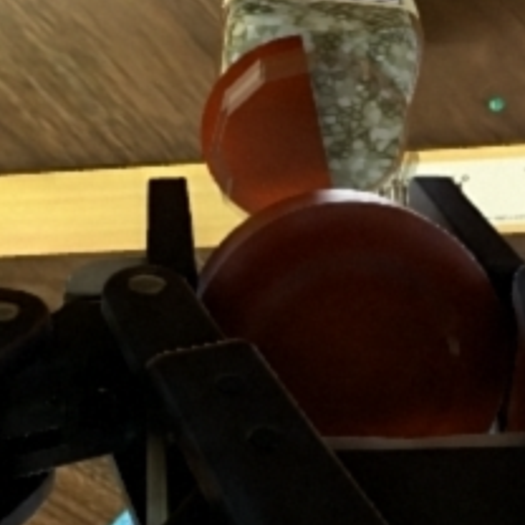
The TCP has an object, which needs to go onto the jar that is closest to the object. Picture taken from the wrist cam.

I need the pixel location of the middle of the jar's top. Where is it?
(313, 159)
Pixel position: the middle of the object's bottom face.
(332, 337)
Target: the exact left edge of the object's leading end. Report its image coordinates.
(181, 347)
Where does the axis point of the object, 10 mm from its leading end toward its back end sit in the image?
(346, 360)
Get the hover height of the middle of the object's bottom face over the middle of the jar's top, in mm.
43.4 mm
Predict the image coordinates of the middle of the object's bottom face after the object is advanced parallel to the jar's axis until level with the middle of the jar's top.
(323, 190)
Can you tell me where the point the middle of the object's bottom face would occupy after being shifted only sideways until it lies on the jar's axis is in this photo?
(318, 301)
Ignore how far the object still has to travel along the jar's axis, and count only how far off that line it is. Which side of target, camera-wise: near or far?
Far.
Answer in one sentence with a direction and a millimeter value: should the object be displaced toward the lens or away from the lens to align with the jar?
It should be displaced 6.7 mm toward the lens.
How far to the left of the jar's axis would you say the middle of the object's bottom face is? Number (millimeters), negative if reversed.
-1.7
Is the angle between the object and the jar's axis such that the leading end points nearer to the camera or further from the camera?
further
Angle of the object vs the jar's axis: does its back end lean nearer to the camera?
yes
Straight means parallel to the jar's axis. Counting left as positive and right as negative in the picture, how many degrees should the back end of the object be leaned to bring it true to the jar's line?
10.4°
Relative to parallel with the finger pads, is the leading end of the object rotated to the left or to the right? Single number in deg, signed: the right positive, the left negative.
0.6
